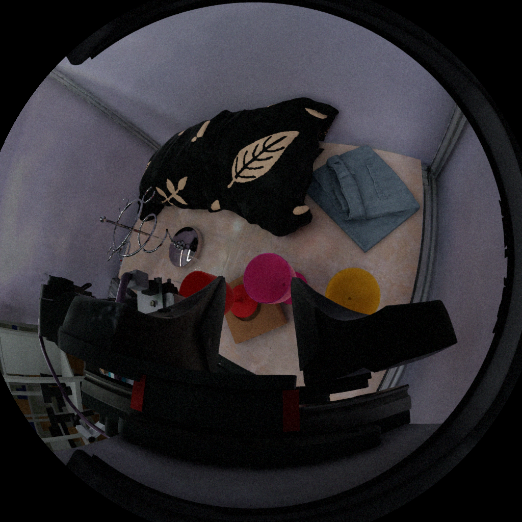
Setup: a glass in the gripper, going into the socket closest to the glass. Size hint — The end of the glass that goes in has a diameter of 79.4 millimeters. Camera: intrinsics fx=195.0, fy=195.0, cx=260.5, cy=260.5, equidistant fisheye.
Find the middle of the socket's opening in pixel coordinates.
(245, 304)
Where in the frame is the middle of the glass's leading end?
(242, 300)
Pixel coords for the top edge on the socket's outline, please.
(246, 287)
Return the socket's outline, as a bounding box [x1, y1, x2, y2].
[230, 287, 261, 321]
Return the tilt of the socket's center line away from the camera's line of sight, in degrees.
27°
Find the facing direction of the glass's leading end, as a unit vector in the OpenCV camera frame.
[0.39, 0.23, 0.89]
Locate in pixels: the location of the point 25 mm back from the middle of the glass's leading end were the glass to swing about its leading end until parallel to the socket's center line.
(237, 300)
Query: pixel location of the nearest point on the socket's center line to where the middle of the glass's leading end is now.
(243, 304)
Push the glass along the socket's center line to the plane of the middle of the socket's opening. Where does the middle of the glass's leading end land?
(245, 301)
